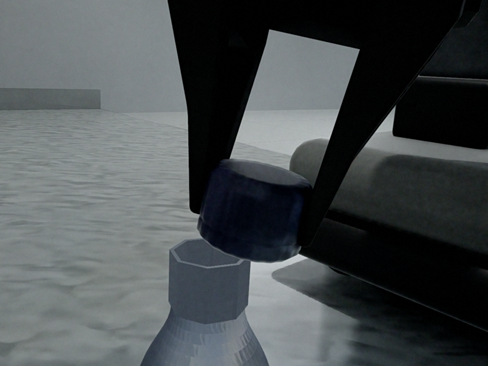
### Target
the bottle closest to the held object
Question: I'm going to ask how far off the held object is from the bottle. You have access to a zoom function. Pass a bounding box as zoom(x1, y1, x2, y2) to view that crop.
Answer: zoom(120, 80, 390, 350)
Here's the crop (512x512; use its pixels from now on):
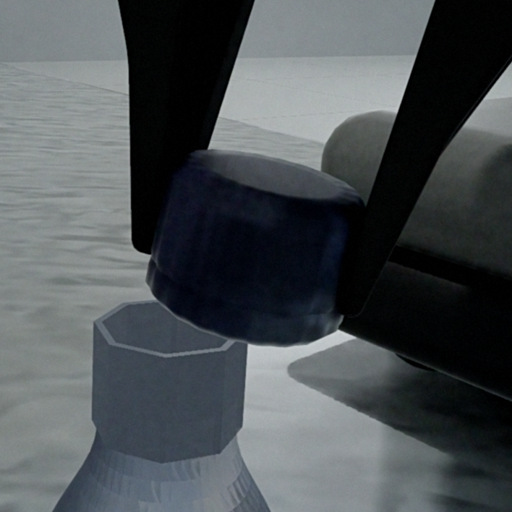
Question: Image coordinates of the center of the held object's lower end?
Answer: [241, 306]
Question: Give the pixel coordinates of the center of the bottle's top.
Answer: [171, 325]
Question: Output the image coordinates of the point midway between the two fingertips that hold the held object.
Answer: [247, 282]
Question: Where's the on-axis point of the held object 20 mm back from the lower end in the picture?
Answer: [267, 197]
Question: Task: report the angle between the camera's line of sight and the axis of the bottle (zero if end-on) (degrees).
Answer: 68°
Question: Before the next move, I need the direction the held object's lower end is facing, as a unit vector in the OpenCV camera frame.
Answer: [-0.22, 0.94, 0.25]
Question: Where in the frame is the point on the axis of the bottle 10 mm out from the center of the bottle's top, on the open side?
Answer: [173, 275]
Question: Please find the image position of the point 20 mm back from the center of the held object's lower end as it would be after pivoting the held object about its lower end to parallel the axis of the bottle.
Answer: [248, 194]
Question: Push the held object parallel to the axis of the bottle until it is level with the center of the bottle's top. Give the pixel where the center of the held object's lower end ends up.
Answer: [238, 359]
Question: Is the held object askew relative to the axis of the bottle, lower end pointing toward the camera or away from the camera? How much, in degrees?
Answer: Away, 1°
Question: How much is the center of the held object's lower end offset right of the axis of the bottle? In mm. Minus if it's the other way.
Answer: 12.6
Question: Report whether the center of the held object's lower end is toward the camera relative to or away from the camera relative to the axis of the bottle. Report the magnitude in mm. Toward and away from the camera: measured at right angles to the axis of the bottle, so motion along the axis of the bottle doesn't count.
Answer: Toward, 14.1 mm
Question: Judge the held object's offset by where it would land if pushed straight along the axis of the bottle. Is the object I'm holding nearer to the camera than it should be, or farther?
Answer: It's nearer than it should be.
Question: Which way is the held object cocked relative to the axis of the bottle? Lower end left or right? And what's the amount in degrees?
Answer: Left, 9°
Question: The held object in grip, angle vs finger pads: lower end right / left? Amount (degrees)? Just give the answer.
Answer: 0°
